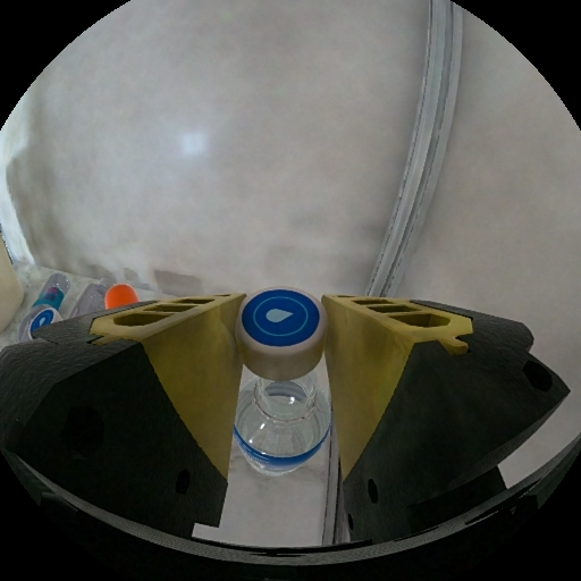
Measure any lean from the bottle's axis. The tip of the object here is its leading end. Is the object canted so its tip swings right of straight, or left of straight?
Right
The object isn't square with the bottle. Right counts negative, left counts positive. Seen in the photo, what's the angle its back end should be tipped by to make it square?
-4°
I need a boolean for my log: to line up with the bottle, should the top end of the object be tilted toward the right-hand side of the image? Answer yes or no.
yes
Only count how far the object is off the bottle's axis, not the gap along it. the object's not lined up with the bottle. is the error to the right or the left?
to the left
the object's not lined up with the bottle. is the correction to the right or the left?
to the right
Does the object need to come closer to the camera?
Yes.
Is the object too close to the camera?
No.
